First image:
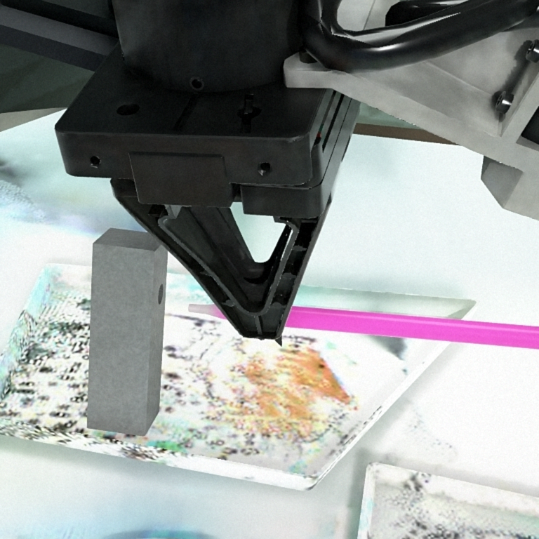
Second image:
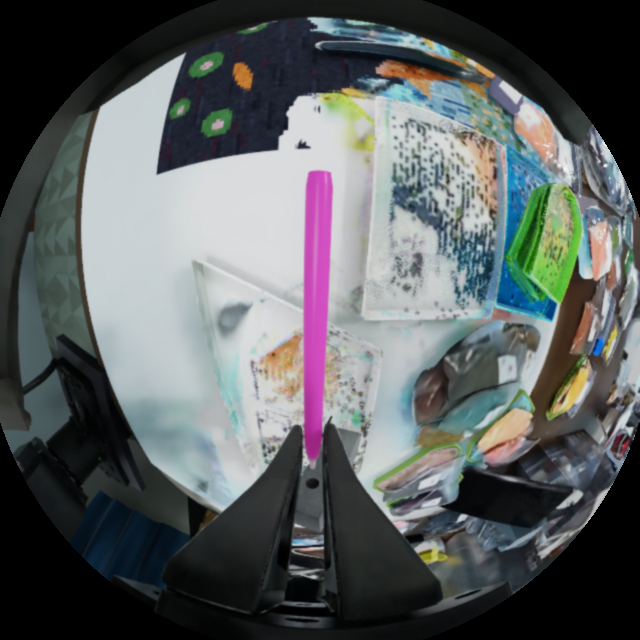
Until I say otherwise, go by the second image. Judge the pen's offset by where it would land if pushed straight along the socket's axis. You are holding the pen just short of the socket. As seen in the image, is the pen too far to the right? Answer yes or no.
Yes
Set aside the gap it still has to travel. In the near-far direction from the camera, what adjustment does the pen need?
Move it nearer the camera.
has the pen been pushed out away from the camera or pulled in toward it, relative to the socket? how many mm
pushed out away from the camera, 4 mm
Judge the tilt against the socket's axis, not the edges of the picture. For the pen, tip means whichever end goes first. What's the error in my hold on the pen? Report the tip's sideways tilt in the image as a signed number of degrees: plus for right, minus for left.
-2°
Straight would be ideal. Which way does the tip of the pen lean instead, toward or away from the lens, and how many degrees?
Away from the lens, 6°
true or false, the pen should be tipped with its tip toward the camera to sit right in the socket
true
